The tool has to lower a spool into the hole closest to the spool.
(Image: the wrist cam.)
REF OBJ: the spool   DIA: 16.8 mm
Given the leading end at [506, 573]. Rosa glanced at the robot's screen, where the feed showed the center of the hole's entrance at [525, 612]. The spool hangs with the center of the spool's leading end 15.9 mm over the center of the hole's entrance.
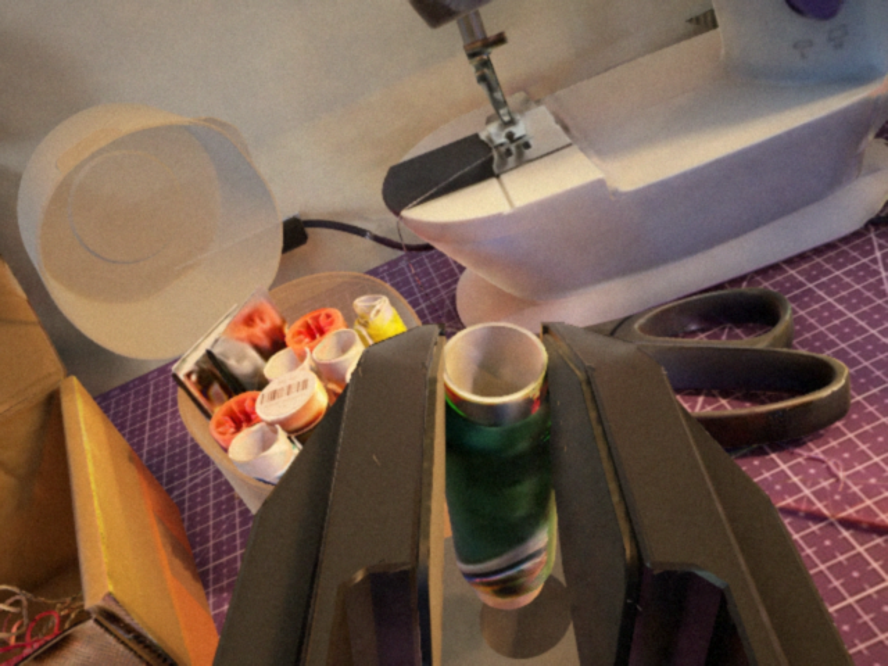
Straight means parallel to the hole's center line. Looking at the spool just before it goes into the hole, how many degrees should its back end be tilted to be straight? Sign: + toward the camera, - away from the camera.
-14°
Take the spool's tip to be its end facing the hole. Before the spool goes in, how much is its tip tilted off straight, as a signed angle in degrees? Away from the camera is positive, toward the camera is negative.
+14°
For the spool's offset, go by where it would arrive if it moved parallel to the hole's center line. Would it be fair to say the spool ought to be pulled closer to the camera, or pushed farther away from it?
pushed
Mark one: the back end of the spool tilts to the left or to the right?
right
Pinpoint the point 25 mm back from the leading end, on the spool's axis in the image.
[501, 495]
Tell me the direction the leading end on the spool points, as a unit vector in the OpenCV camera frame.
[0.09, 0.69, 0.72]
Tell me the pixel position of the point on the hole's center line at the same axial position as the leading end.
[500, 564]
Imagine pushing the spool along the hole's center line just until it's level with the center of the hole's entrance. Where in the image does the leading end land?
[531, 622]
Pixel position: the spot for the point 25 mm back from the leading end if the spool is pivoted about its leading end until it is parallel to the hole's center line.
[459, 481]
